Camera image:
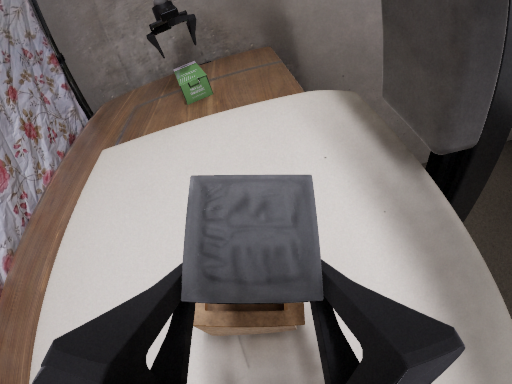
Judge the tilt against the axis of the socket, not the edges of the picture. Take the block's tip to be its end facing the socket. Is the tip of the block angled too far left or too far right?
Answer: Too far right
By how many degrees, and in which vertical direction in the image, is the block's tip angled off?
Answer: 4.5° up
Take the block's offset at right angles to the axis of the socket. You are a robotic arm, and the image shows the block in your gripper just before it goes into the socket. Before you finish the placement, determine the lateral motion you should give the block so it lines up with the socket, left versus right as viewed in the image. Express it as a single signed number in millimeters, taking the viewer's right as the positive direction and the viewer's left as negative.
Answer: -2.6 mm
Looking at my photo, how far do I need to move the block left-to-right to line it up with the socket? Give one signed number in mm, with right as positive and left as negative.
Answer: -2.6 mm
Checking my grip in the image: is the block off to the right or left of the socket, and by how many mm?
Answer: Right, 2.6 mm
